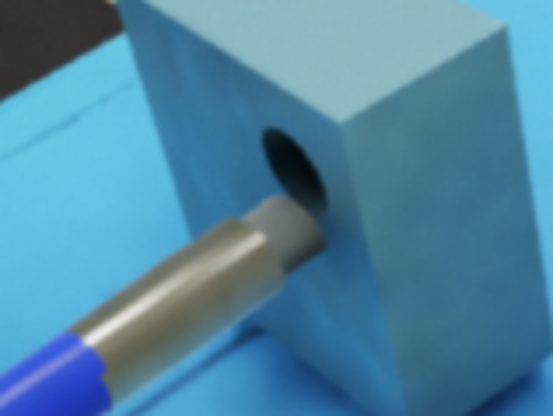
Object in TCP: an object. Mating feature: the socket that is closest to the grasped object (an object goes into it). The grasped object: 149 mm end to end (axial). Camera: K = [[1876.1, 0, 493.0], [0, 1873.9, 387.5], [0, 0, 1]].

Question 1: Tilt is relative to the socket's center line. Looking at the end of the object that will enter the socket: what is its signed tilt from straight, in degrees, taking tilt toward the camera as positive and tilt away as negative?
-6.3°

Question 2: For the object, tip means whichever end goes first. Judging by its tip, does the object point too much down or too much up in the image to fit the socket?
up

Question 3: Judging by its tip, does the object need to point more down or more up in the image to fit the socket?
down
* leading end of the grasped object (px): (297, 223)
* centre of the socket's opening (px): (294, 172)
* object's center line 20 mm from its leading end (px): (146, 330)
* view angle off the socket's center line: 68.0 degrees
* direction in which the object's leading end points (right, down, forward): [0.67, -0.55, 0.49]
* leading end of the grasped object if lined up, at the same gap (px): (280, 181)
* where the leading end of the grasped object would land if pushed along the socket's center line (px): (312, 214)
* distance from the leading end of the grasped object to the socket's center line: 4.9 mm
